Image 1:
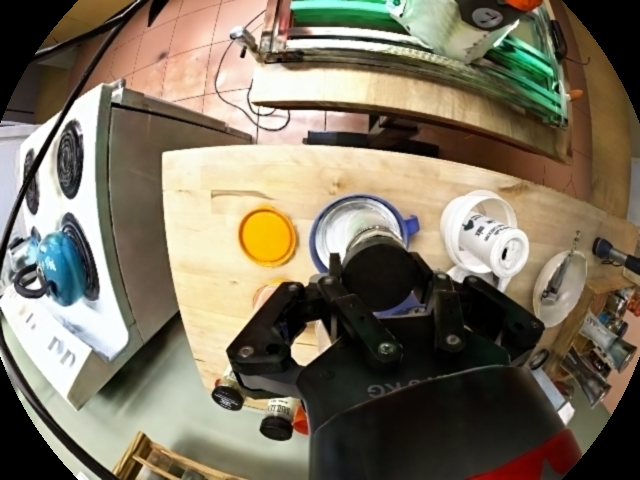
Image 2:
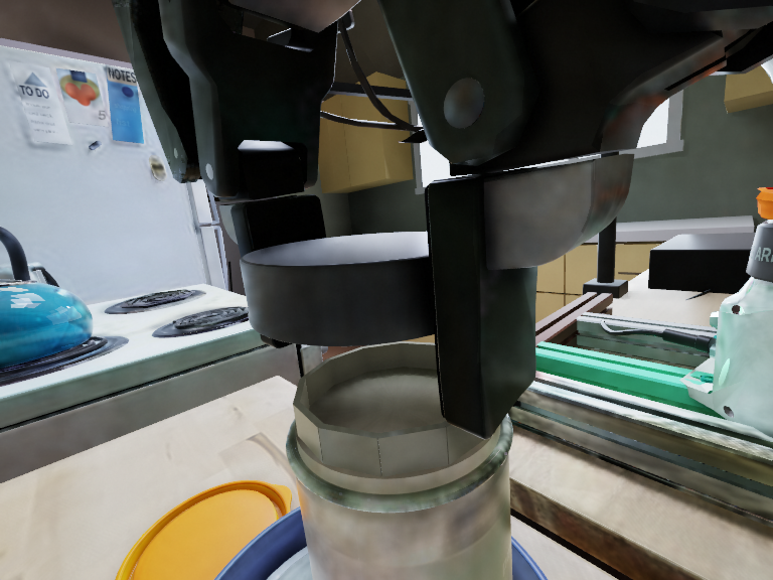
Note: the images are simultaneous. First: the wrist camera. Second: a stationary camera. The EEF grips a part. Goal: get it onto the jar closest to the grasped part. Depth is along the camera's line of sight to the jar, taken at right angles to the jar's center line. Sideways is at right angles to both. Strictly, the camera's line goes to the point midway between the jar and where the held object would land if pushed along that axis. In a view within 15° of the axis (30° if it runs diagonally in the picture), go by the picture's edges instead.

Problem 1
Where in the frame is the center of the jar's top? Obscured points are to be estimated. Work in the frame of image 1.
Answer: (378, 261)
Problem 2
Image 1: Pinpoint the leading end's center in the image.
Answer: (376, 271)
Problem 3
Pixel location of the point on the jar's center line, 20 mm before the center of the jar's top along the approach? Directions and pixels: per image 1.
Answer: (382, 272)
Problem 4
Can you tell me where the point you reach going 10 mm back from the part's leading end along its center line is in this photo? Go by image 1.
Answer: (379, 278)
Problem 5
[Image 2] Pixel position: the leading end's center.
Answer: (370, 300)
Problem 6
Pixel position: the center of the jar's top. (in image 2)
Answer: (393, 376)
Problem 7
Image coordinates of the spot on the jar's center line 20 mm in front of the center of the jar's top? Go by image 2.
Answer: (384, 288)
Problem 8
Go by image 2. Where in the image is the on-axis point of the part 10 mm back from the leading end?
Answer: (366, 254)
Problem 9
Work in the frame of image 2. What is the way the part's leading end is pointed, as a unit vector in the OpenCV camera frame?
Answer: [0.07, 0.97, 0.24]
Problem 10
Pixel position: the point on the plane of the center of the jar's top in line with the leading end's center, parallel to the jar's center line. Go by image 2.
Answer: (378, 373)
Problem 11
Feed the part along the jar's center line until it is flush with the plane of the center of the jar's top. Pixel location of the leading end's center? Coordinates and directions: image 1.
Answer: (373, 262)
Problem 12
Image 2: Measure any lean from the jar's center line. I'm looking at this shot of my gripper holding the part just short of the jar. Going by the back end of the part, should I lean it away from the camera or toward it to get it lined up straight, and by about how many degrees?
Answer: Away from the camera, 3°
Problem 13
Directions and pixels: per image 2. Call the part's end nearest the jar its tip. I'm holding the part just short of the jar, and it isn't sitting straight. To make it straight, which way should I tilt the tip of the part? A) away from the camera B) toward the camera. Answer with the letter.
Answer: B
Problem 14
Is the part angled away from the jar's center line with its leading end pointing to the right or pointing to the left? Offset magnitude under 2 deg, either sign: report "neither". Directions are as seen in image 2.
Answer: neither
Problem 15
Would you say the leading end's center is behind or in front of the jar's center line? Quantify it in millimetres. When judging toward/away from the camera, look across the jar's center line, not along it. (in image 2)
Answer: 2 mm behind
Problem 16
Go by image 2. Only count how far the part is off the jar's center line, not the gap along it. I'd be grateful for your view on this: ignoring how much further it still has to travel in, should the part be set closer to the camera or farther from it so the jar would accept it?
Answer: closer
